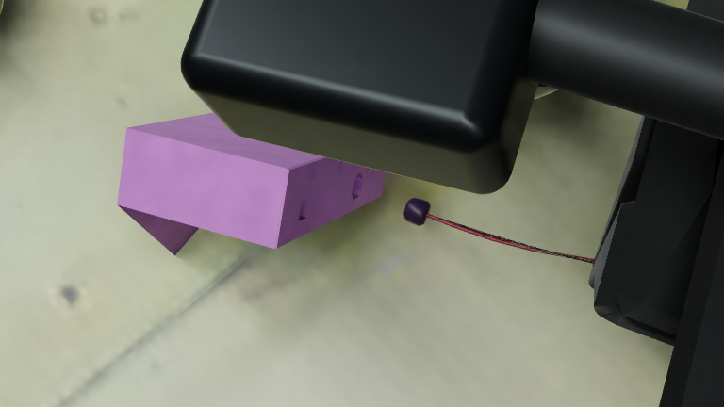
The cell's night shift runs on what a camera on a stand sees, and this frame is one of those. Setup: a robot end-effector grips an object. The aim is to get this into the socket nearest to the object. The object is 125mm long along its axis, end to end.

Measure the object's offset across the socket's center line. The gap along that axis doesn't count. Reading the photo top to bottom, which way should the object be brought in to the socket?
Toward the top

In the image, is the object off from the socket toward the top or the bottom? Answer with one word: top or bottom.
bottom

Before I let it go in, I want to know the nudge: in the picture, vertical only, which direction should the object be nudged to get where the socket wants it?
Up

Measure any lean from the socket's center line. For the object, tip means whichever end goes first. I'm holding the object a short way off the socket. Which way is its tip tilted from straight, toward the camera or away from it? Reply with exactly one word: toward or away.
toward

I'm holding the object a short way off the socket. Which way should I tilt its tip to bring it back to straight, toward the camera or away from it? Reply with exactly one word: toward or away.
away

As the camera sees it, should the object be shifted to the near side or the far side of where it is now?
the far side

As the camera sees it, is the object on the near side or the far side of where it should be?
the near side

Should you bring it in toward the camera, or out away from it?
Out away from it

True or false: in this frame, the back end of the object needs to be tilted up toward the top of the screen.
True

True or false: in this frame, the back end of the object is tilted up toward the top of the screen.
False
